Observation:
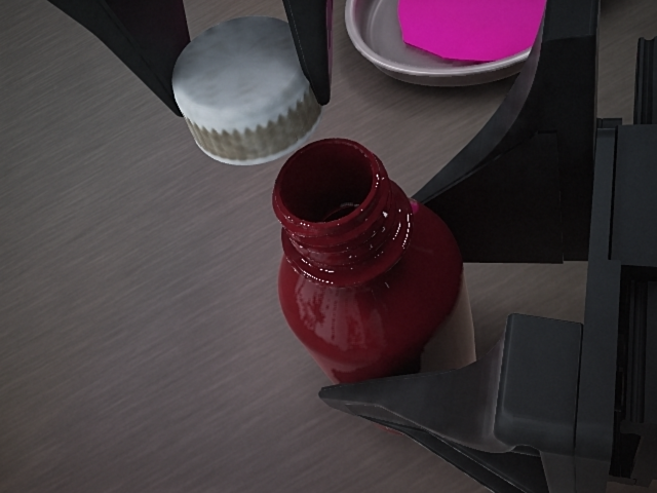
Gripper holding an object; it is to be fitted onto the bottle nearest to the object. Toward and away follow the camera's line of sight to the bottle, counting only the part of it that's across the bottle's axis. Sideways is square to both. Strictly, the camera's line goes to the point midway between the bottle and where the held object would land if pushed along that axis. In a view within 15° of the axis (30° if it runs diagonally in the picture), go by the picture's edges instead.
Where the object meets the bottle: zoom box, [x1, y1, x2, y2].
[90, 20, 420, 350]
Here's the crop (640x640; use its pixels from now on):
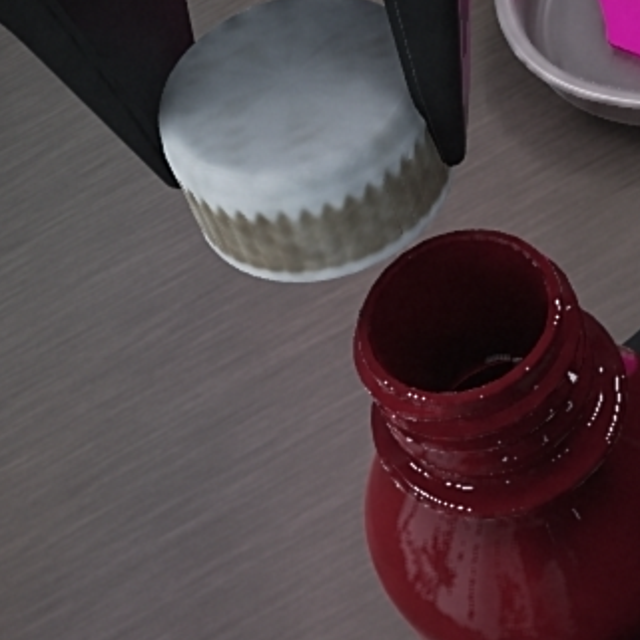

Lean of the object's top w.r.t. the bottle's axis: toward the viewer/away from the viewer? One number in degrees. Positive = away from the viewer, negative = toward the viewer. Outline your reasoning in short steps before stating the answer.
Lower end at (325, 180)
10 mm back along its center line: (301, 115)
If it were straight, that would be at (294, 120)
The difference has a component of 1.9 px away from the viewer
At about 6.48 px/mm, that's 1.9 / 6.48 = 0.3 mm
Its top leans asin(0.3 / 10) = 2° that way, so its lower end points toward the viewer
=> 2

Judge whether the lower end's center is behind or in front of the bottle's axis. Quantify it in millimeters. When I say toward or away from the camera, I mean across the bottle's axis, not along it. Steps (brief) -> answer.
Lower end at (325, 180), bottle at (457, 311)
Gap along the axis ≈ 11.5 mm
Pushed straight on, it lands at (357, 240)
Its miss has a component of 108.0 px away from the viewer
Scale that way ≈ 6.55 px/mm
Offset = 108.0 / 6.55 = 16.5 mm
=> 16.5 mm behind

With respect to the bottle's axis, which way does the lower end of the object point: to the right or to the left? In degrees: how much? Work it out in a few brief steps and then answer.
Lower end at (325, 180)
10 mm back along its center line: (301, 115)
If it were straight, that would be at (294, 120)
The difference has a component of 8.4 px to the right
At about 9.29 px/mm, that's 8.4 / 9.29 = 0.9 mm
Its top leans asin(0.9 / 10) = 5° that way, so its lower end points to the left
=> 5 deg left
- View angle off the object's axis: 47 deg
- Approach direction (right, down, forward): [0.25, 0.47, 0.85]
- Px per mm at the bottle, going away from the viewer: 6.9
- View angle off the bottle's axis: 37 deg
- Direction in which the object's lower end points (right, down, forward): [0.17, 0.53, 0.83]
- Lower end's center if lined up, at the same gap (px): (430, 252)
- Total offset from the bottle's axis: 17.9 mm
